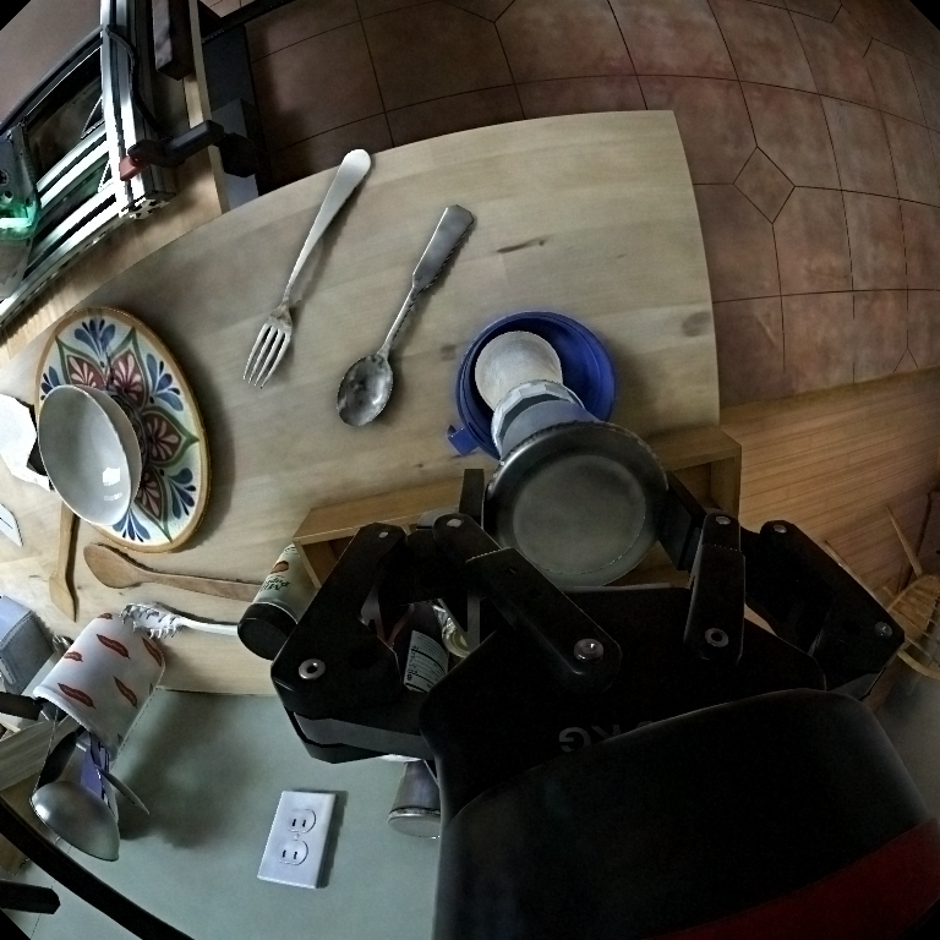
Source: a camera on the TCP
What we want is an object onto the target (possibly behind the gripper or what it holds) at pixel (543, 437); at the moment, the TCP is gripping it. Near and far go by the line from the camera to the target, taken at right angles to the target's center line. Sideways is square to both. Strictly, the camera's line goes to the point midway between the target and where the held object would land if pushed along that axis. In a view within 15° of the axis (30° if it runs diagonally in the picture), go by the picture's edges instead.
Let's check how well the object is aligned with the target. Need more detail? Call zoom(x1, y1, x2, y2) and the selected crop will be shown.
zoom(380, 340, 640, 600)
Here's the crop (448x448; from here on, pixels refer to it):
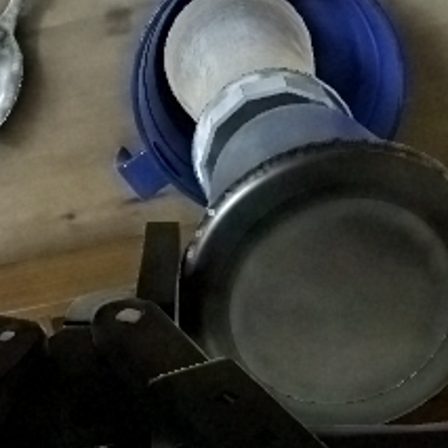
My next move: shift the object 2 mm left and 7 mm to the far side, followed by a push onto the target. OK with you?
No. That move goes the wrong way. Move the object 2 mm left and 7 mm to the near side. Then slide it straight on.
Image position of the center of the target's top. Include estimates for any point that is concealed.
(282, 167)
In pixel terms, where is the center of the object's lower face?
(300, 191)
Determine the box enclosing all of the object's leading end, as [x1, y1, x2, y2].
[210, 103, 387, 273]
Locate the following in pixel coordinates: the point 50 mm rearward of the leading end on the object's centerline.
(334, 277)
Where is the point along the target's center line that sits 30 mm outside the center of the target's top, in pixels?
(299, 212)
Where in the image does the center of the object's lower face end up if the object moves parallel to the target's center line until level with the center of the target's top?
(298, 187)
